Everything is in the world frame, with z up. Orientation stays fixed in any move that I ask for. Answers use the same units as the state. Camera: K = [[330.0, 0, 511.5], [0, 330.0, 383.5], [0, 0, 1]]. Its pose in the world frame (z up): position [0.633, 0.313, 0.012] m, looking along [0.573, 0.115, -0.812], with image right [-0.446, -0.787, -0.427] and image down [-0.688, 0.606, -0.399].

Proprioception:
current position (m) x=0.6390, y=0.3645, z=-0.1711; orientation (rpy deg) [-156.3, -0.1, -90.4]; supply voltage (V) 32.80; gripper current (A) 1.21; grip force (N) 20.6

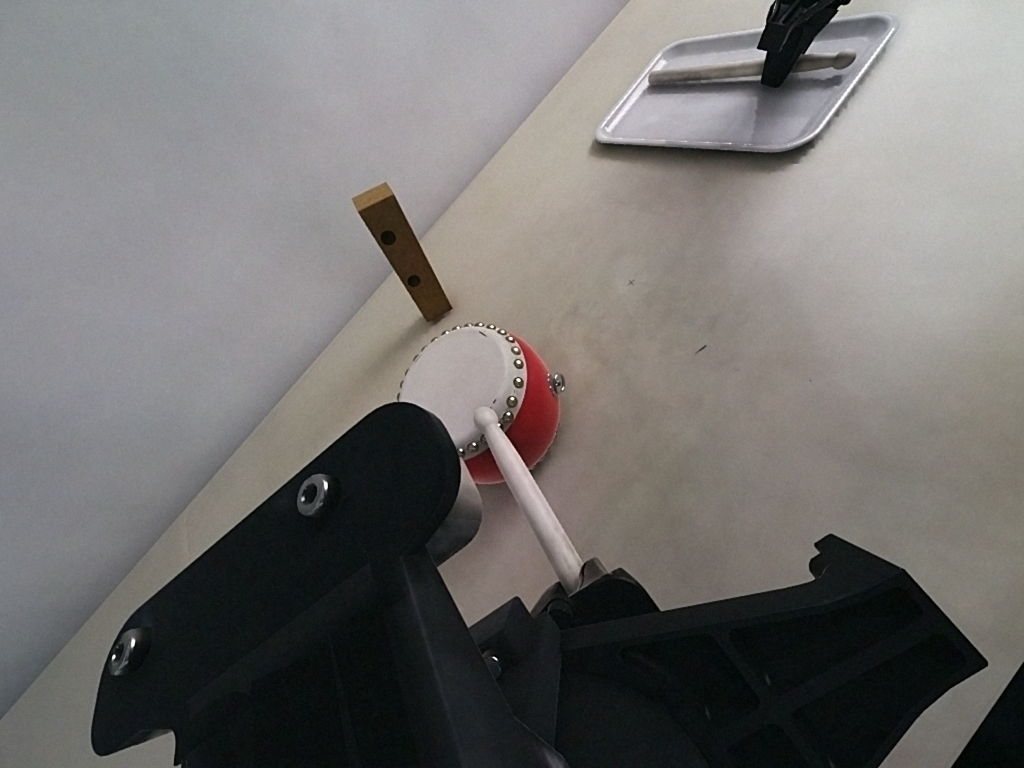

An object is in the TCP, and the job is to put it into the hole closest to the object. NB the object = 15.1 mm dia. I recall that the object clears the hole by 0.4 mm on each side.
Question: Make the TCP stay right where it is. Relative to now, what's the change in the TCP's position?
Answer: x=0.0000, y=0.0000, z=0.0000

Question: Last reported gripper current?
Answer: 1.21 A

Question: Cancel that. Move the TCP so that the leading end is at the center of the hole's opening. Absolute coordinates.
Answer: x=0.8951, y=0.3645, z=-0.1712
